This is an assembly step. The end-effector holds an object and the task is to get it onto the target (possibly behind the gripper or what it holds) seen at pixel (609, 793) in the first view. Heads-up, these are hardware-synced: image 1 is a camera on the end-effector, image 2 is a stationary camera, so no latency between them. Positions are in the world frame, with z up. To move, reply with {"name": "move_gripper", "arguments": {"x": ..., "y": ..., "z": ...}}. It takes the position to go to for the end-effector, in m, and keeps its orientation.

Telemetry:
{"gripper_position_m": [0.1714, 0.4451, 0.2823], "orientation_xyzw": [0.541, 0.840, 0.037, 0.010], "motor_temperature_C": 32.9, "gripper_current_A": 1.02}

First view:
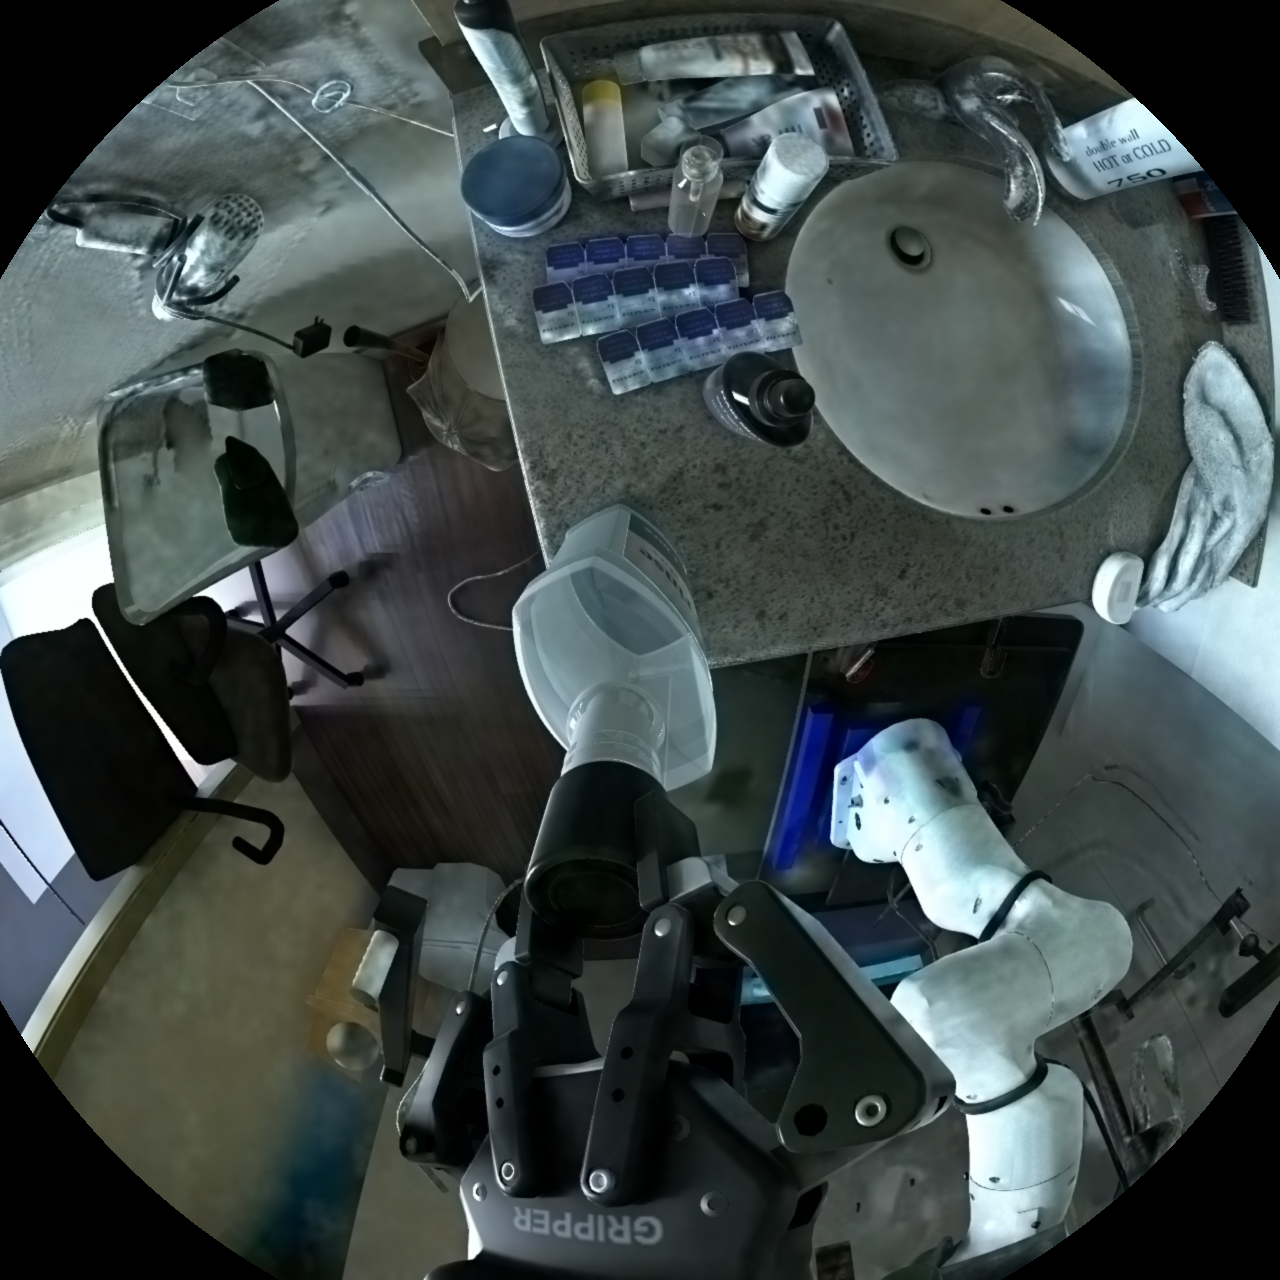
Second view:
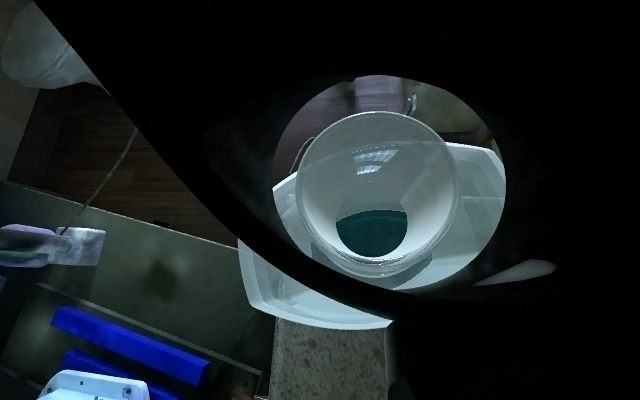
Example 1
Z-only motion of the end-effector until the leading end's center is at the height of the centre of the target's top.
{"name": "move_gripper", "arguments": {"x": 0.1714, "y": 0.4451, "z": 0.2730}}
